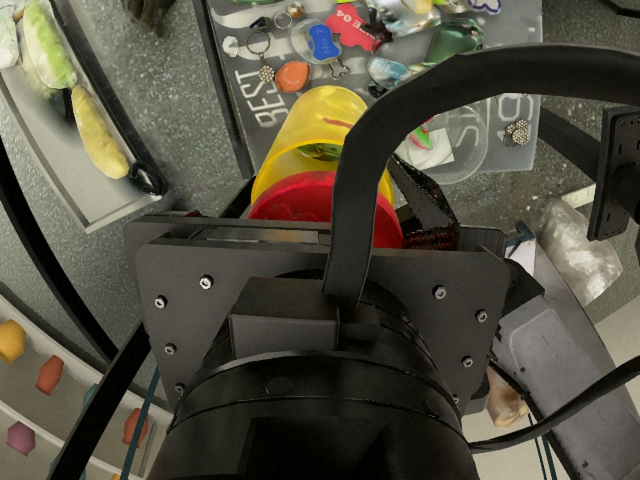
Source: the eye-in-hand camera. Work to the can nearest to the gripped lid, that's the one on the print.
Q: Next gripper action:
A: Shift the gripped lid 1.0 mm to the left and 13.3 mm toward the viewer. Then slide it straight on.
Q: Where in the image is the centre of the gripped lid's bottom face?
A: (322, 242)
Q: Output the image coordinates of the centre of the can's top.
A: (322, 208)
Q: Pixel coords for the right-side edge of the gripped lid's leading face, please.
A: (399, 246)
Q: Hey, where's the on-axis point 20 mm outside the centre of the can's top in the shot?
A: (321, 228)
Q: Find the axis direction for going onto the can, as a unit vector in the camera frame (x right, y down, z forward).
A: [0.04, -0.61, 0.79]
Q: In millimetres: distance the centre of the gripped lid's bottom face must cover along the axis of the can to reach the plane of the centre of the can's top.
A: 14.8 mm
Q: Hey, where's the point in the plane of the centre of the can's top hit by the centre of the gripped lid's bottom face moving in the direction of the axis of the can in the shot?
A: (322, 227)
